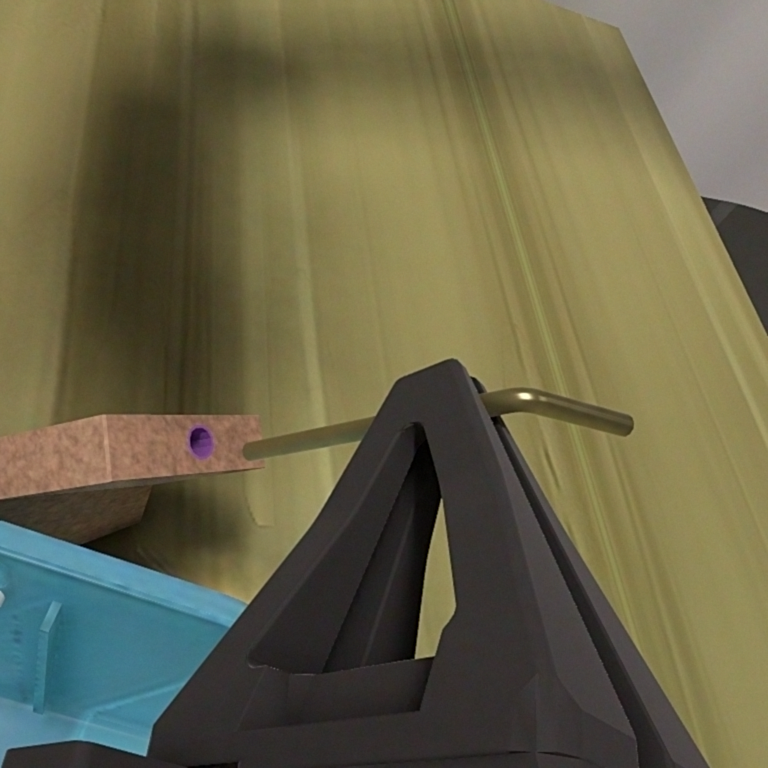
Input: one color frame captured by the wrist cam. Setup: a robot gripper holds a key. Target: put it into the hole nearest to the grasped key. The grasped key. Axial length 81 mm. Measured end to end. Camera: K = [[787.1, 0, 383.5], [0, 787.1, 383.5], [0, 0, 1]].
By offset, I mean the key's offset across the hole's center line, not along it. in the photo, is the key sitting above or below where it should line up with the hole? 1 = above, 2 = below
2
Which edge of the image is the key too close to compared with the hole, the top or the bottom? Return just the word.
bottom
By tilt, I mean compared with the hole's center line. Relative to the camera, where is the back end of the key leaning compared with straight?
Toward the camera
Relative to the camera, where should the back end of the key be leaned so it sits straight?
Away from the camera
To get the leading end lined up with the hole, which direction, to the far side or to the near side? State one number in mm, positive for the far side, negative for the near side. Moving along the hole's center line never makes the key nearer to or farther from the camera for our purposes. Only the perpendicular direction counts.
-0.4
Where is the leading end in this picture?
(249, 451)
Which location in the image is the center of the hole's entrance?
(200, 442)
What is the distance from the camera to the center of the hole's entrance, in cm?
19.2 cm
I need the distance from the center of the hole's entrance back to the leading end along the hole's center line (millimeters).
13.9 mm
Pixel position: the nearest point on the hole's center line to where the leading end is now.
(245, 434)
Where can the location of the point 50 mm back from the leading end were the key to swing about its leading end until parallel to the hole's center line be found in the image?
(444, 419)
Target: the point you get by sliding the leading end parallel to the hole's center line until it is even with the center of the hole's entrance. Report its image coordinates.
(204, 459)
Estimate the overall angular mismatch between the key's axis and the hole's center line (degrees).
8°
